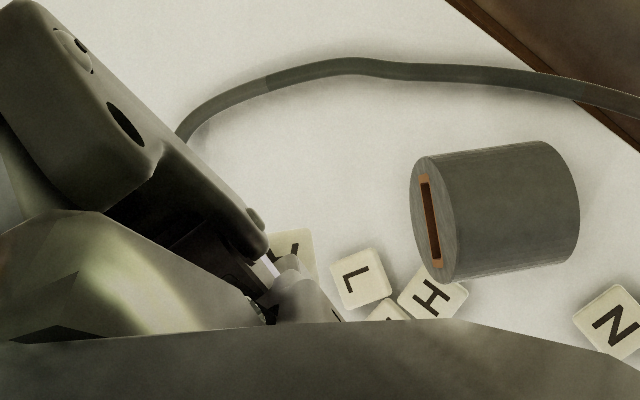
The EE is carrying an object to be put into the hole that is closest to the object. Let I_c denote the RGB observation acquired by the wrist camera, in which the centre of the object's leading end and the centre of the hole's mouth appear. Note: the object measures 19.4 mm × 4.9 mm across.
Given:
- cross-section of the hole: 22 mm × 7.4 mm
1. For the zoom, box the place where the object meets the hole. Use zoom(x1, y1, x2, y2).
zoom(270, 130, 480, 340)
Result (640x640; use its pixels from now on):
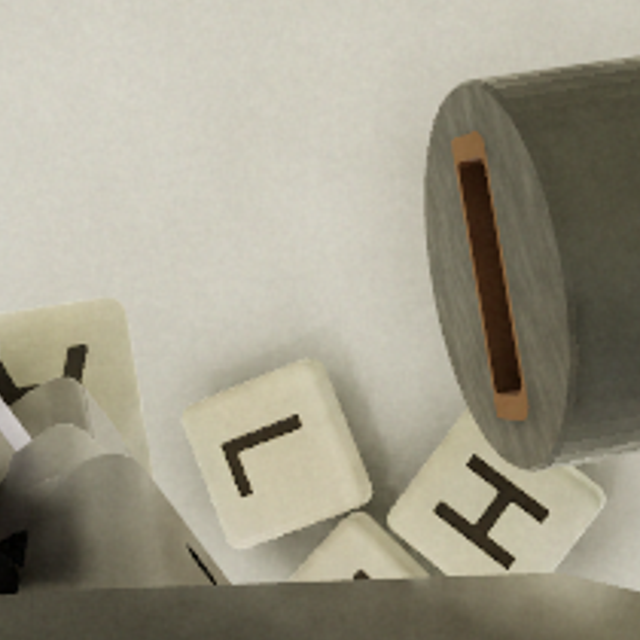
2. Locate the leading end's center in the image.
(135, 399)
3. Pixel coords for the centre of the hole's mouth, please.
(489, 276)
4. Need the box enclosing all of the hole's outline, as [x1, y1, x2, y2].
[457, 154, 523, 395]
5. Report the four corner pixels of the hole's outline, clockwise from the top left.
(457, 162), (483, 154), (523, 395), (496, 394)
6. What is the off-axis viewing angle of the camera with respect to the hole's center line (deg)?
71°
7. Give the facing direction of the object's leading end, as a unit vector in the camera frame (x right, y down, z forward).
[0.91, -0.12, 0.39]
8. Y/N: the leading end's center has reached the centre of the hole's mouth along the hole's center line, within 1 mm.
No
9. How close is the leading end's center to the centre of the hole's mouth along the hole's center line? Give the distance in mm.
33.3 mm
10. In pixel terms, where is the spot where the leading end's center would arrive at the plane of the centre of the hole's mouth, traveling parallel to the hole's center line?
(477, 343)
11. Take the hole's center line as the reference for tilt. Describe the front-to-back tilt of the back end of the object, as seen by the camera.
Leaning toward the camera
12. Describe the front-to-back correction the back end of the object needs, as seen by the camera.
Leaning away from the camera
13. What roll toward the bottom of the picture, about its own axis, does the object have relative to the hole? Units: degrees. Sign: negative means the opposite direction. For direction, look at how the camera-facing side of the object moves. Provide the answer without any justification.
-2
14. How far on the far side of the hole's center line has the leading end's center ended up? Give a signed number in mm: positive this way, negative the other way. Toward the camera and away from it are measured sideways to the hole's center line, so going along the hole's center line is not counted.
6.8
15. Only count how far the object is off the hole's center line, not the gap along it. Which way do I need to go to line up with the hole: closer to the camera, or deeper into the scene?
Closer to the camera.
